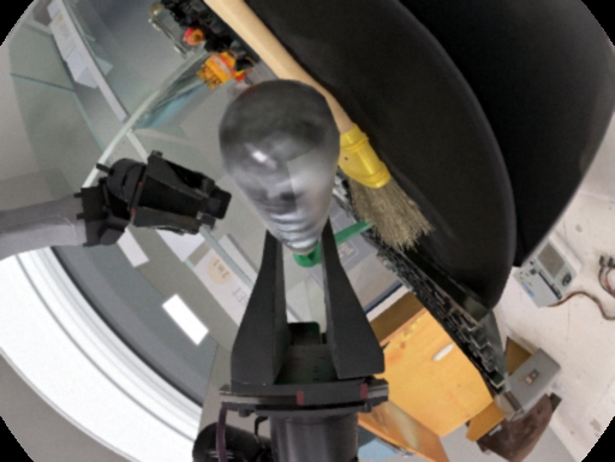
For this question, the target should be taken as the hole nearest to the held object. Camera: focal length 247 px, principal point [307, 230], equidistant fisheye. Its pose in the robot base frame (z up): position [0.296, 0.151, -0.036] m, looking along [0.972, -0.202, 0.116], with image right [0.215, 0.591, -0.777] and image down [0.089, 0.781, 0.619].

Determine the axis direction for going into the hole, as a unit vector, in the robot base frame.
[1.00, 0.00, 0.00]

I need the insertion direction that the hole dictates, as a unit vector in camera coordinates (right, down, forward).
[0.22, 0.09, 0.97]

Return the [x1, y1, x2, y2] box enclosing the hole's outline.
[298, 244, 315, 262]

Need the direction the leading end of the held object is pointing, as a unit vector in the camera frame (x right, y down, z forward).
[0.03, 0.25, 0.97]

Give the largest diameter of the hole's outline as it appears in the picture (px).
17

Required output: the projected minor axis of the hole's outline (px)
17

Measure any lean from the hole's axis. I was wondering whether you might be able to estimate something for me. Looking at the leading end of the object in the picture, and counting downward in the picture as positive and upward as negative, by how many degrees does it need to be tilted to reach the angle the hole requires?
-9°

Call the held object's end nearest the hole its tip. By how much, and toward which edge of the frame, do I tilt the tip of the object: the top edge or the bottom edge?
9° toward the top edge

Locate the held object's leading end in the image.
[305, 253]

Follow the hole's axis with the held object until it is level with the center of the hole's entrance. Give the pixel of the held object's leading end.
[306, 253]

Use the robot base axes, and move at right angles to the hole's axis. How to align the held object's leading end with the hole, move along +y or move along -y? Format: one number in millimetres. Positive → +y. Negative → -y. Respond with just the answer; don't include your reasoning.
-0.1

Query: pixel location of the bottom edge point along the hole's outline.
[306, 262]

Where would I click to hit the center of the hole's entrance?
[306, 253]

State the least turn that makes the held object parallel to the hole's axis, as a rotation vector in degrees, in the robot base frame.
[0, 14, -1]
